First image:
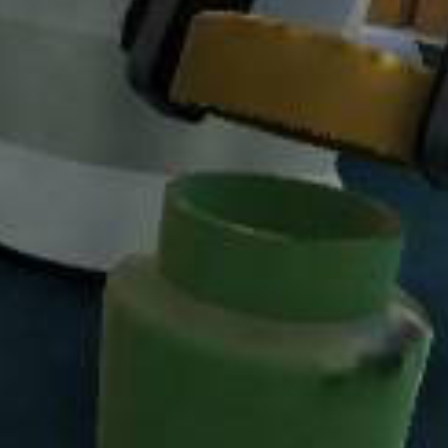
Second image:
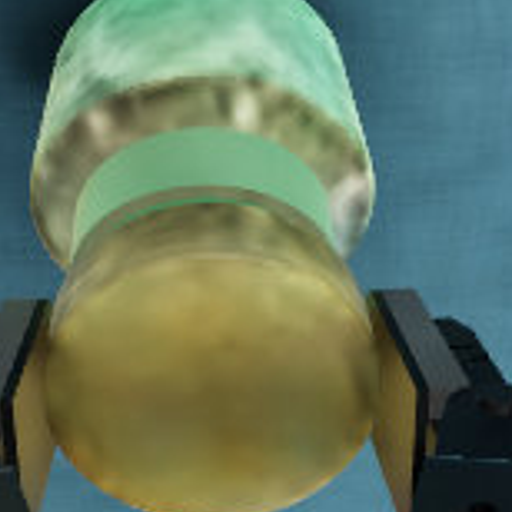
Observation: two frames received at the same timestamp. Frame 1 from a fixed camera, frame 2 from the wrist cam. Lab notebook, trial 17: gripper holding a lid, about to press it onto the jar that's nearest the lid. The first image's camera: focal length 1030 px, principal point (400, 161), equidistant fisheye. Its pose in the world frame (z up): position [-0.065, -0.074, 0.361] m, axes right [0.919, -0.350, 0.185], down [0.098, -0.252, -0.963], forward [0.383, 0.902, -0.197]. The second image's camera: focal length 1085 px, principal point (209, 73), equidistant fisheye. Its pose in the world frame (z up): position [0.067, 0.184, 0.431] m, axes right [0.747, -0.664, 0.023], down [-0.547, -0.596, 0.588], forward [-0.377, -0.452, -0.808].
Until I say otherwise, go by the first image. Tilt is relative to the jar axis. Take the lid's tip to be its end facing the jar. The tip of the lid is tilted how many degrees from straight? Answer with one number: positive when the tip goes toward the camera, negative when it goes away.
+14°
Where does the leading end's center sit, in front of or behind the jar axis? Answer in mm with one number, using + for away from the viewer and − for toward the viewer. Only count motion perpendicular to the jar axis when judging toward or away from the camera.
0.3
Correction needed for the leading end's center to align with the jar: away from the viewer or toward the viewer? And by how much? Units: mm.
toward, 0.3 mm
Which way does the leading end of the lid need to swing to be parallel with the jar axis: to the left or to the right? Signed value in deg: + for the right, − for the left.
6
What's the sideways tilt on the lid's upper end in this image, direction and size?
Right, 6°
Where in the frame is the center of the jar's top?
(285, 204)
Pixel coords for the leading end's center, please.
(302, 136)
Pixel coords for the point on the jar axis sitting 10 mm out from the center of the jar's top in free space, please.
(295, 148)
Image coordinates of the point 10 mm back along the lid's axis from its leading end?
(318, 80)
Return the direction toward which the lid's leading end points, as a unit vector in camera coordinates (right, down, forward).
[-0.26, 0.96, -0.05]
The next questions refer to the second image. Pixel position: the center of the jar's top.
(204, 284)
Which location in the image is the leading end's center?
(210, 341)
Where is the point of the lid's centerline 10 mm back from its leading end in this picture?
(211, 382)
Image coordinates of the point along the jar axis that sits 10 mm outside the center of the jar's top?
(205, 333)
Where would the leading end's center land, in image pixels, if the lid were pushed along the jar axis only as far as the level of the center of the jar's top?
(208, 281)
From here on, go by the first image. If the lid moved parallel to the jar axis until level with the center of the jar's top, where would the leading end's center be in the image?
(290, 204)
